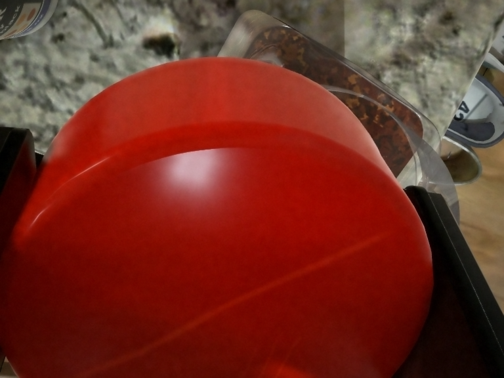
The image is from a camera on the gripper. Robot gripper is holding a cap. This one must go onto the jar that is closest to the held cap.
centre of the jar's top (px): (338, 238)
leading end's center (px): (215, 227)
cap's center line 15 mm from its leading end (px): (222, 291)
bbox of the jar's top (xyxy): [212, 115, 460, 342]
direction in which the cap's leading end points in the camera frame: [-0.12, -0.52, 0.84]
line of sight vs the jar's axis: 31°

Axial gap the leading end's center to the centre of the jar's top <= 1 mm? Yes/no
no
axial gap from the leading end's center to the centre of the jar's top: 15 mm
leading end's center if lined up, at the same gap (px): (359, 278)
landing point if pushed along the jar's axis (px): (214, 192)

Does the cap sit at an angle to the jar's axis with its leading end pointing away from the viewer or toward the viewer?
toward

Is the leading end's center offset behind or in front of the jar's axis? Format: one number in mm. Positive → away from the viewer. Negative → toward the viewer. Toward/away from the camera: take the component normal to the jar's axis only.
-17

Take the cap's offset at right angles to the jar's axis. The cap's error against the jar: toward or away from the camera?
Toward
